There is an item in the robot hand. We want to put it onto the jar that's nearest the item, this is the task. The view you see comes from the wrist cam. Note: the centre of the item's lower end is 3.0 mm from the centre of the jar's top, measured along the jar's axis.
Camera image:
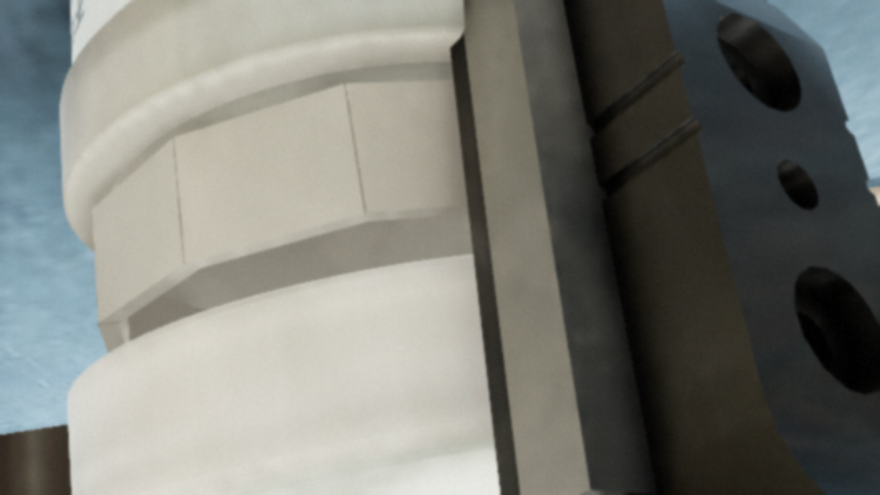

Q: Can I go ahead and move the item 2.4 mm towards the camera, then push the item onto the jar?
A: Yes. It's already straight, so go ahead.
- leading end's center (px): (403, 360)
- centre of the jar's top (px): (393, 319)
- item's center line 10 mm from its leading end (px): (424, 481)
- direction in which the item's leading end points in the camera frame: [-0.18, -0.93, 0.32]
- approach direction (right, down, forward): [-0.17, -0.93, 0.33]
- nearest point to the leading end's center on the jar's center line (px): (399, 354)
